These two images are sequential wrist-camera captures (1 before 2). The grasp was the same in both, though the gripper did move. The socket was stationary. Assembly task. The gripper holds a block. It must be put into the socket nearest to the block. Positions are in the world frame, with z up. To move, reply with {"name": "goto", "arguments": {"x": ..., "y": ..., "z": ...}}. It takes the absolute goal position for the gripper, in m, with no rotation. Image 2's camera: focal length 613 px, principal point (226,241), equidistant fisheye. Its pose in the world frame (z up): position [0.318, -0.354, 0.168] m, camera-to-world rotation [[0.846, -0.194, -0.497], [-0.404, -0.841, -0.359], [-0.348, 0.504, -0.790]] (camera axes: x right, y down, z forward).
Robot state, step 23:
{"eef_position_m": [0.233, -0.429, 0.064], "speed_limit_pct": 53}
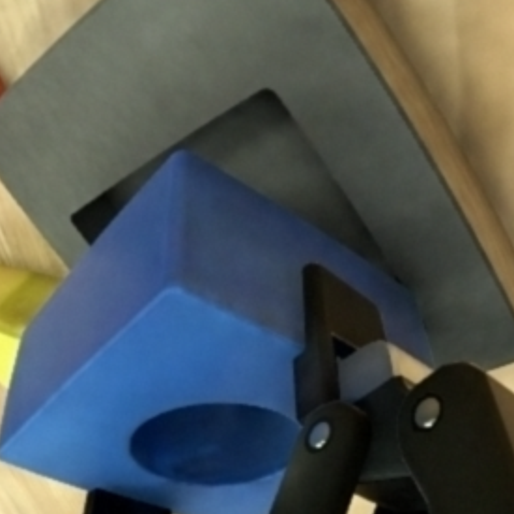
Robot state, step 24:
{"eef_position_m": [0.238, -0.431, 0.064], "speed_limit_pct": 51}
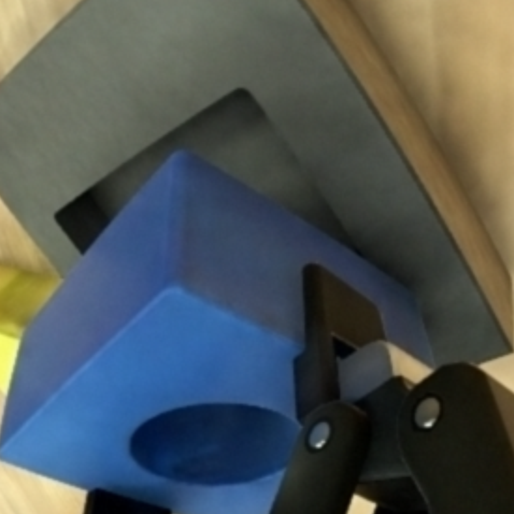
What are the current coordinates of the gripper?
[0.238, -0.431, 0.064]

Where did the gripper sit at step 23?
[0.233, -0.429, 0.064]
